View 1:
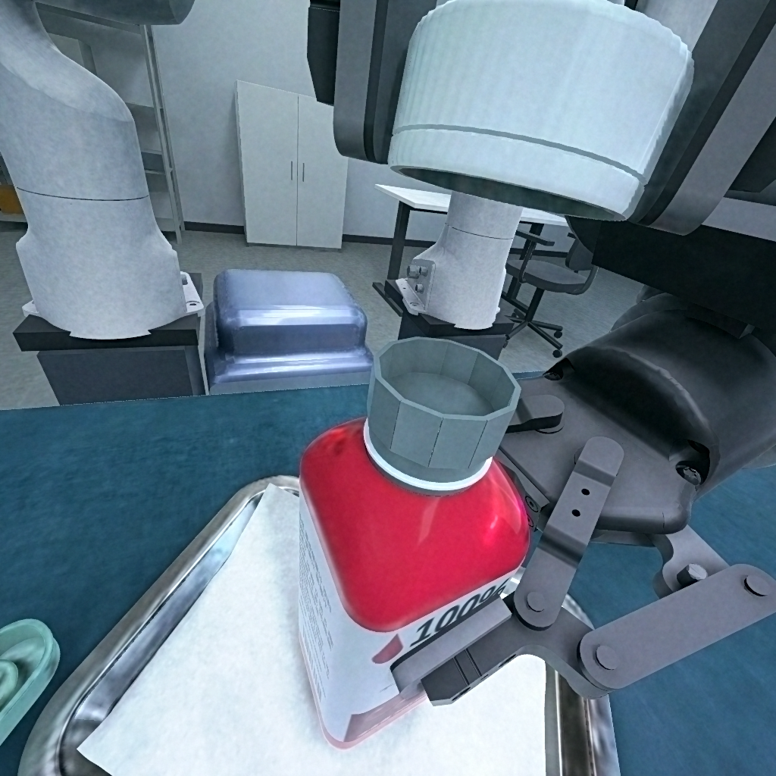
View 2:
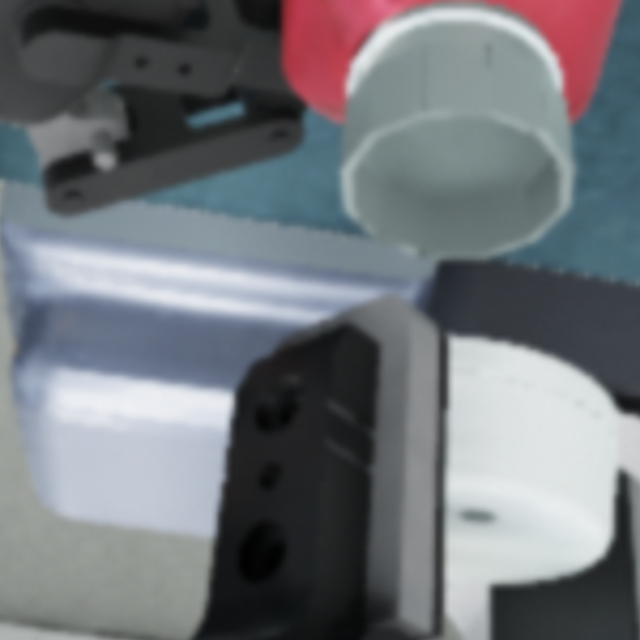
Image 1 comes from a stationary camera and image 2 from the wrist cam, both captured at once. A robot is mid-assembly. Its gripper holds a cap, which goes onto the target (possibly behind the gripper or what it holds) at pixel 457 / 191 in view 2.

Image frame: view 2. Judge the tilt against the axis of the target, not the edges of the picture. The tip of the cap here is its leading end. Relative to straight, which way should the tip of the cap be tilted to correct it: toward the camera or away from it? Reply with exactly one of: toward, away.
away
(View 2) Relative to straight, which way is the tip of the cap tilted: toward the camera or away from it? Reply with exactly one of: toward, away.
toward
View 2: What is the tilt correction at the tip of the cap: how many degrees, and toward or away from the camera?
4° away from the camera
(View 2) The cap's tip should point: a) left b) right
a
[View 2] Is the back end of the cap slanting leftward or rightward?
It slants leftward.
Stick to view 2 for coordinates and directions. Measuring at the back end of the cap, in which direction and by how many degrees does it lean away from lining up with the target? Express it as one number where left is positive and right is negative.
+6°
